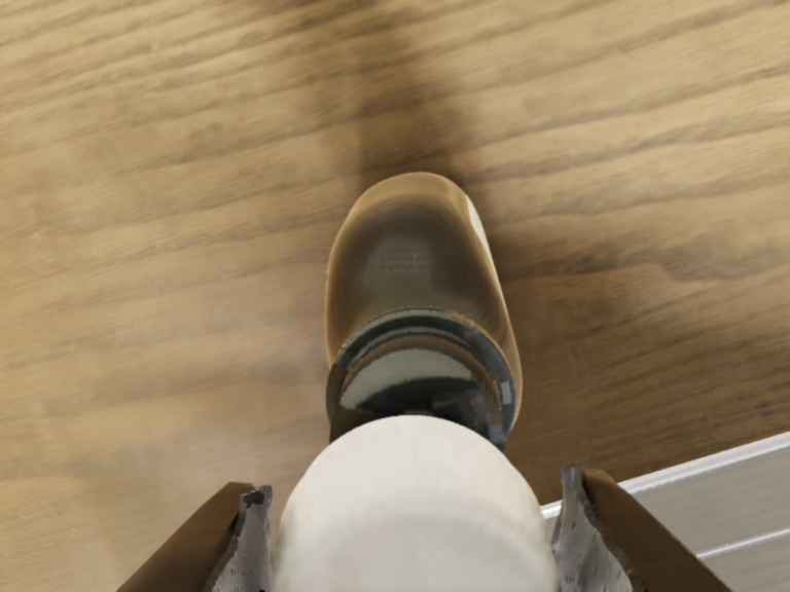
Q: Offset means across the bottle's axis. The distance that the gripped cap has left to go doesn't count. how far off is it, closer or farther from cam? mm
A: farther, 3.8 mm
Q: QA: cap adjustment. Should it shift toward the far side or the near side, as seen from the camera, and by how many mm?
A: Near side, 3.8 mm
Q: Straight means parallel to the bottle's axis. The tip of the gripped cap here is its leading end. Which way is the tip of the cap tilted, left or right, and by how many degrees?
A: Left, 4 degrees
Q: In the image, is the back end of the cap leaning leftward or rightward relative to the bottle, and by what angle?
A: Rightward, 4°
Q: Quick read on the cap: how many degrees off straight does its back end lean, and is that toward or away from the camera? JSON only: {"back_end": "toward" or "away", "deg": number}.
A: {"back_end": "toward", "deg": 3}
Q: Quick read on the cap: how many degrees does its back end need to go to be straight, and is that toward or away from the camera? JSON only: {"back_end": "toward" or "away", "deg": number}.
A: {"back_end": "away", "deg": 3}
